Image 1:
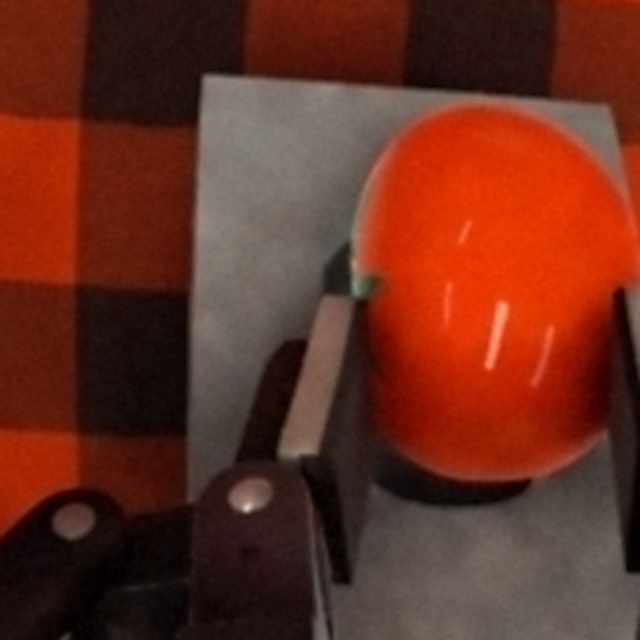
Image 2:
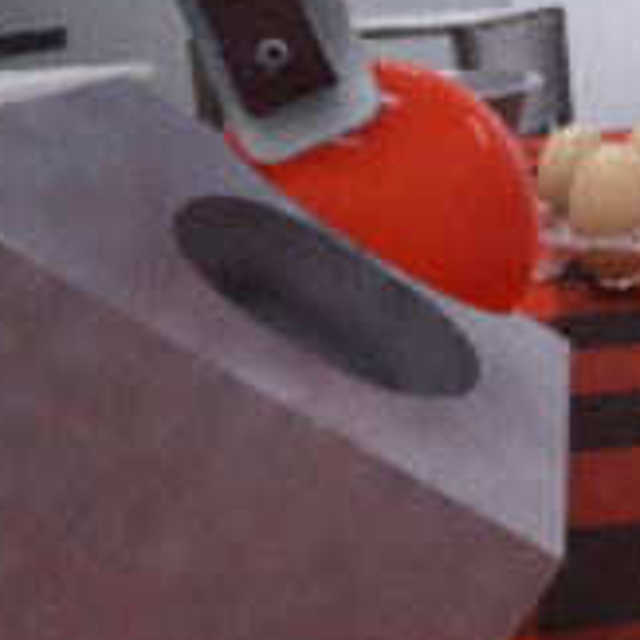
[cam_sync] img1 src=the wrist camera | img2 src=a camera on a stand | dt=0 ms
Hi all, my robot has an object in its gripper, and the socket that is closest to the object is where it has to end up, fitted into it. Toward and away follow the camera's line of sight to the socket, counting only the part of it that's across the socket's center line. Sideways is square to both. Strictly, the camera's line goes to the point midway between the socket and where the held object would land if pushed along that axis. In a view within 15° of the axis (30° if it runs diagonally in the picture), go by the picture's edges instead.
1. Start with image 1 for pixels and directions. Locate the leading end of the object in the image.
[491, 296]

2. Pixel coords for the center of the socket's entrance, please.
[454, 329]

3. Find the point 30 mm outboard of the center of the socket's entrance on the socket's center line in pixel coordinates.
[506, 243]

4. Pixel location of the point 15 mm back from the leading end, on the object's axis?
[506, 248]

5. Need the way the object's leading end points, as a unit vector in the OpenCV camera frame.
[-0.12, 0.55, 0.82]

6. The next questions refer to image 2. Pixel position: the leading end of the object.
[371, 223]

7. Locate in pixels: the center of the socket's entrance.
[334, 294]

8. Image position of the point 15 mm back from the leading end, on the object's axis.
[420, 154]

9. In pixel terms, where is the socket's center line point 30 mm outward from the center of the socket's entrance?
[423, 159]

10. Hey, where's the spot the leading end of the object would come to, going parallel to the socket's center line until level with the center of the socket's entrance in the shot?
[324, 294]

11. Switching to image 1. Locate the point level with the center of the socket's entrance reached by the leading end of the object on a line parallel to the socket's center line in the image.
[465, 337]

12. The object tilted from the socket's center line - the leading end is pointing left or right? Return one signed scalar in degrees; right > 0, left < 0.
7

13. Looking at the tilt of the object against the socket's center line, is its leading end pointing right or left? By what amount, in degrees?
7 degrees right

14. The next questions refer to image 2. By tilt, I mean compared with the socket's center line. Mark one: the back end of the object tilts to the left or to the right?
right
